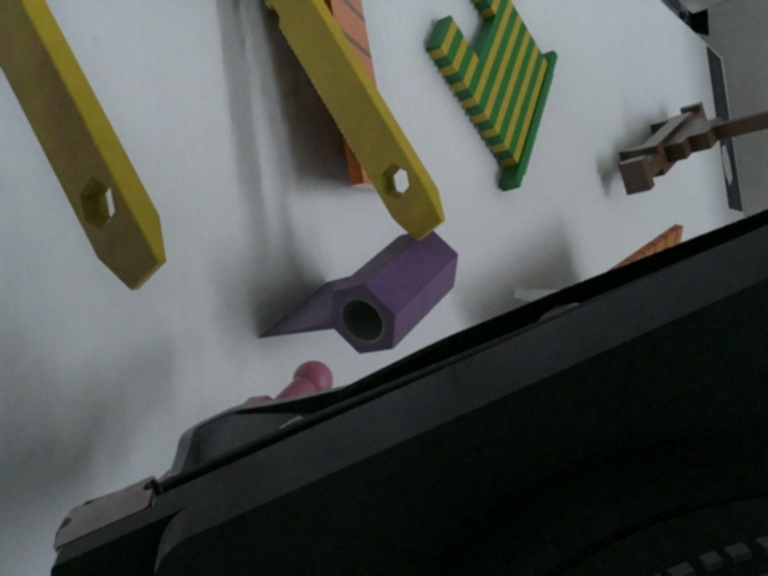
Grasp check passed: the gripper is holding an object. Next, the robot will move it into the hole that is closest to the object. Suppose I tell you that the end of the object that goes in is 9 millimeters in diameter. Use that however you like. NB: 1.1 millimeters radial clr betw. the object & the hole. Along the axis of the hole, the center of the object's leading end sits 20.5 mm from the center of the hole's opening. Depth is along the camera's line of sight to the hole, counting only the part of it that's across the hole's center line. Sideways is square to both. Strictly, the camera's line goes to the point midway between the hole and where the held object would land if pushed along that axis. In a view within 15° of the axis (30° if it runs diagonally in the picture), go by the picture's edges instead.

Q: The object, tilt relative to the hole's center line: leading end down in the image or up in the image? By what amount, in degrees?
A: 0 deg

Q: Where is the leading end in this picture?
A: (323, 370)

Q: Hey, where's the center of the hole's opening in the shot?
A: (362, 320)

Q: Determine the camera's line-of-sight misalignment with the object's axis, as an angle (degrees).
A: 46

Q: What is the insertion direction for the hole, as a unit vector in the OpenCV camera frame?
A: [0.48, -0.43, 0.77]

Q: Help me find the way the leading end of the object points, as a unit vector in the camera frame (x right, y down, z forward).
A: [0.48, -0.43, 0.76]

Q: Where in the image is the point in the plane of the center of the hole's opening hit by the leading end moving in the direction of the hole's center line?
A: (368, 328)

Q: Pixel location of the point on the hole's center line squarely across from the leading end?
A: (317, 362)
